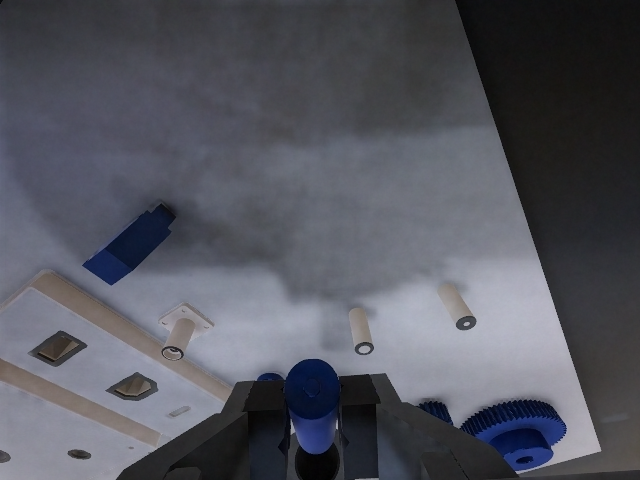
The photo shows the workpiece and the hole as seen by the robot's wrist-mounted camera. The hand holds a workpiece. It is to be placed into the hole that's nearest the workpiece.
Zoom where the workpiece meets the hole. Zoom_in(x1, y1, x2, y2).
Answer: zoom_in(210, 260, 430, 480)
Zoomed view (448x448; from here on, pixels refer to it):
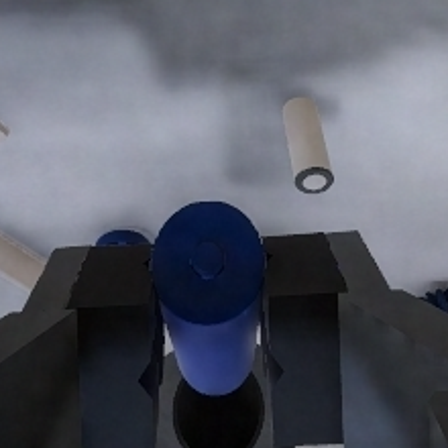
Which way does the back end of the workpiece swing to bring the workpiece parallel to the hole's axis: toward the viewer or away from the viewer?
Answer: Away
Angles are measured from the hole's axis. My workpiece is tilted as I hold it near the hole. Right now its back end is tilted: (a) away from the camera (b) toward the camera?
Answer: b
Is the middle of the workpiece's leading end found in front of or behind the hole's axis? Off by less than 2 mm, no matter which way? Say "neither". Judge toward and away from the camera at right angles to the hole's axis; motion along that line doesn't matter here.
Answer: Behind
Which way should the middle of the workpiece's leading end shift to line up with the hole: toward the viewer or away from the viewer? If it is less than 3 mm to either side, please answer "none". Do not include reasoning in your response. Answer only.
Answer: Toward
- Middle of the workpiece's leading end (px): (215, 347)
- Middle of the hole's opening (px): (218, 407)
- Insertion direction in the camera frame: [0.03, 0.85, 0.53]
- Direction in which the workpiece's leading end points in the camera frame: [0.01, 0.70, 0.71]
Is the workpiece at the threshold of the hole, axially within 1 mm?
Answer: No
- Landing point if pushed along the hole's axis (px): (218, 383)
